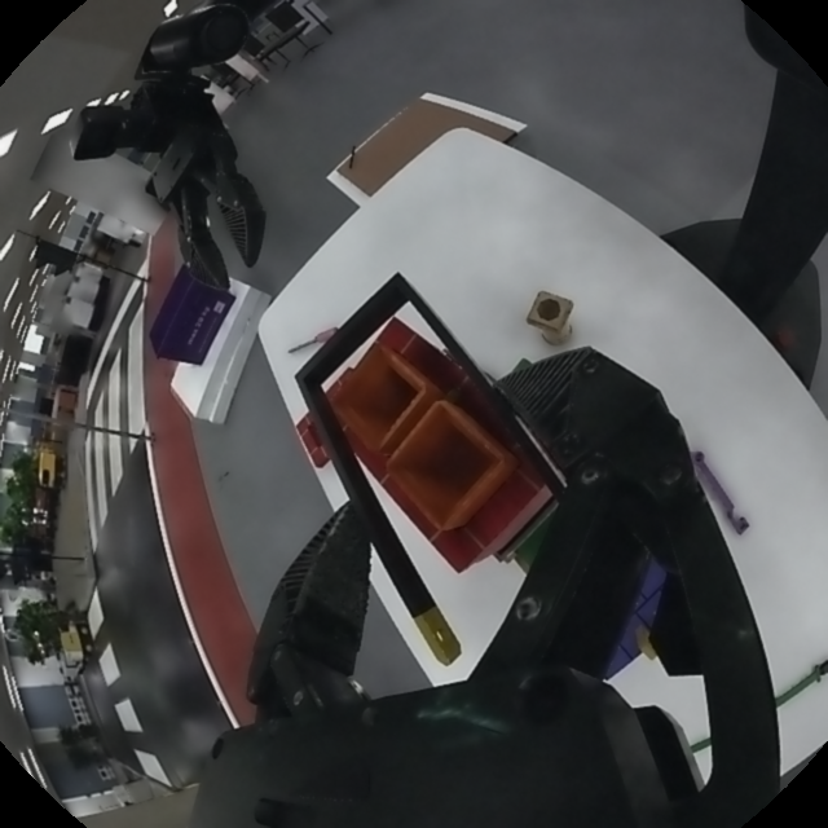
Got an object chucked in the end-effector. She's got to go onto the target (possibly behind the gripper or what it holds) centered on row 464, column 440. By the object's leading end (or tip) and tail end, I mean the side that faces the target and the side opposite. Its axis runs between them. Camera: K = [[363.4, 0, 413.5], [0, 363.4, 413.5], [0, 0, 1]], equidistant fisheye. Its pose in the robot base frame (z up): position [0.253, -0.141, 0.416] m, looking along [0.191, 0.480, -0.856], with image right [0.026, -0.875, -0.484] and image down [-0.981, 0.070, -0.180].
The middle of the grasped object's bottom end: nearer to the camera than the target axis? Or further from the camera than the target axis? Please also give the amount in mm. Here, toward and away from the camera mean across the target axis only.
2.6 mm further

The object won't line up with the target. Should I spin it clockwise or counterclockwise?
Spin it 12.3° counterclockwise.

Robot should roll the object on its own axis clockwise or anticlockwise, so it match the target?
anticlockwise

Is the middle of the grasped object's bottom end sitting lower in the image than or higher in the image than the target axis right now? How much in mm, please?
2.5 mm higher

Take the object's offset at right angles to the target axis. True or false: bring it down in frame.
True

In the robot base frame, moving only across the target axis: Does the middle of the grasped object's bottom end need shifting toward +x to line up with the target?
no

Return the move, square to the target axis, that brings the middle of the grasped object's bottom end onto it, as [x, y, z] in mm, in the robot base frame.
[-2.8, -2.2, 0.0]

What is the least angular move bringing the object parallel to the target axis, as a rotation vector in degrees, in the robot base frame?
[0, 0, 0]

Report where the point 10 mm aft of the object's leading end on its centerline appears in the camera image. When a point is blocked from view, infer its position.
(423, 455)

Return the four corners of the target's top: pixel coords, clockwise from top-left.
(439, 394), (511, 460), (441, 536), (381, 467)

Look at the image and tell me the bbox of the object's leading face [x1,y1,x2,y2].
[312, 284, 620, 655]

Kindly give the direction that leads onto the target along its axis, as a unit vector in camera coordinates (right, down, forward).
[0.48, 0.18, 0.86]

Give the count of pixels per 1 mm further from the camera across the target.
2.2

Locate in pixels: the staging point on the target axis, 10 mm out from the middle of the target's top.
(430, 463)

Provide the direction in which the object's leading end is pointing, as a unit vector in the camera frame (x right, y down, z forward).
[0.49, 0.18, 0.86]

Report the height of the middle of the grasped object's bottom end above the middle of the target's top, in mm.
2.0

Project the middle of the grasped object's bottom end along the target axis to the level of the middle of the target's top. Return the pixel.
(436, 458)
